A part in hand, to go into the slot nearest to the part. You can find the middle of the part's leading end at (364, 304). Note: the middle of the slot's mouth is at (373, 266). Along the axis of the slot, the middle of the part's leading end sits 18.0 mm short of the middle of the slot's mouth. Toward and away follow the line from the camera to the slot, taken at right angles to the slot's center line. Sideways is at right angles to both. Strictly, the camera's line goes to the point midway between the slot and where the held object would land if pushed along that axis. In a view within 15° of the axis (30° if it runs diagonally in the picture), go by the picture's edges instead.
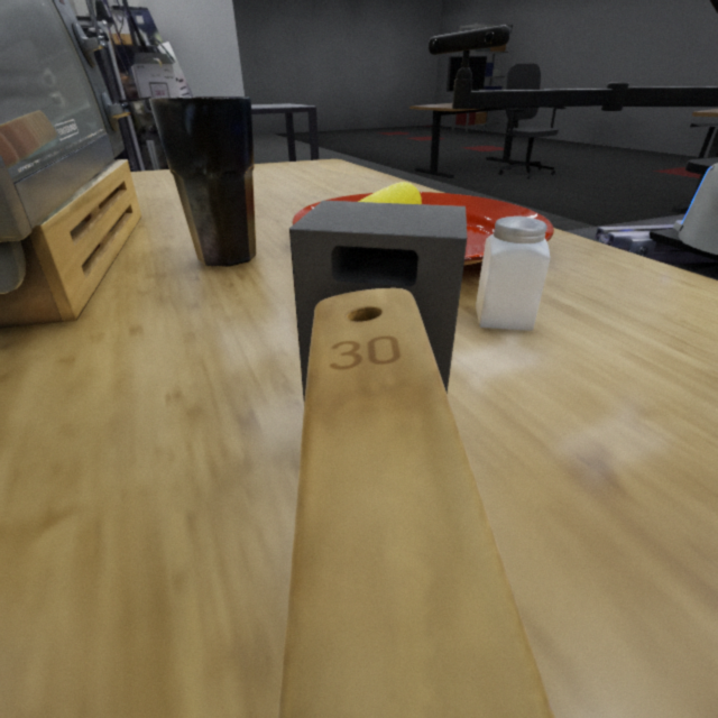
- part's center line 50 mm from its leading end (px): (377, 425)
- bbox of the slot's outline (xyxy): [330, 245, 418, 286]
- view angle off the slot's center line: 22°
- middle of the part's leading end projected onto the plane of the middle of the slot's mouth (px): (375, 279)

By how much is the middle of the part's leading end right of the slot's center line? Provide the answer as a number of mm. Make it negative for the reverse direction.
1.9

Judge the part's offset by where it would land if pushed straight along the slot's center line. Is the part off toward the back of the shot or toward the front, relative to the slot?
Toward the back

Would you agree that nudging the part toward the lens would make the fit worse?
No

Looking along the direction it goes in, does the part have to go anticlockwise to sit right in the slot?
No

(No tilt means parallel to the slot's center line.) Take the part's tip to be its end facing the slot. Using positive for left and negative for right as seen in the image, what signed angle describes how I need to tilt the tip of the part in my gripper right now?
-11°

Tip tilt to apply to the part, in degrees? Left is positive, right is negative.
-11°

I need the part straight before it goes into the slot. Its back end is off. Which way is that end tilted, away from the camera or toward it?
Toward the camera.

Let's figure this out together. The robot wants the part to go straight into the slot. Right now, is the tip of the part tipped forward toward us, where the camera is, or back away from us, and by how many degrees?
Back away from us, 6 degrees.
